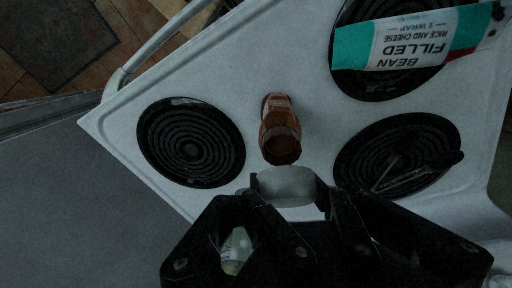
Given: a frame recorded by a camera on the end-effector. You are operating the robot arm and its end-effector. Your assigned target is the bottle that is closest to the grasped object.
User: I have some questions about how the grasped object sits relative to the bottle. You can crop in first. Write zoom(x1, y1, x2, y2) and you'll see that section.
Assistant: zoom(210, 90, 340, 220)
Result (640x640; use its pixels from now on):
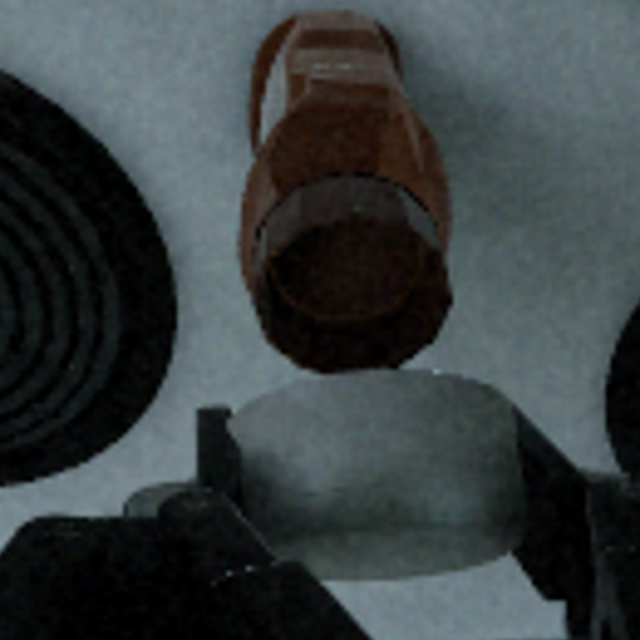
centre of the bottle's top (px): x=352, y=301
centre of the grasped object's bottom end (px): x=365, y=427
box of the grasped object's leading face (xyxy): [225, 367, 512, 471]
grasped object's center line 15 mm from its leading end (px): x=374, y=505
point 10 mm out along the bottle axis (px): x=355, y=325
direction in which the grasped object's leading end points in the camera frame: [-0.02, -0.84, 0.53]
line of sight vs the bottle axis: 34°
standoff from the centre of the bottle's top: 44.0 mm
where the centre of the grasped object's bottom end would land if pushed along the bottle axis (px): x=349, y=300
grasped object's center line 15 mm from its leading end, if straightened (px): x=373, y=485
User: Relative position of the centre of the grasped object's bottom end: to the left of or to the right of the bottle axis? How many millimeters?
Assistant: 0.5 mm left
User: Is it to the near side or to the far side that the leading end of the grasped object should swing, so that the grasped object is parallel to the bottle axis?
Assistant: far side
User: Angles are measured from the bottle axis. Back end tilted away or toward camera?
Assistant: away
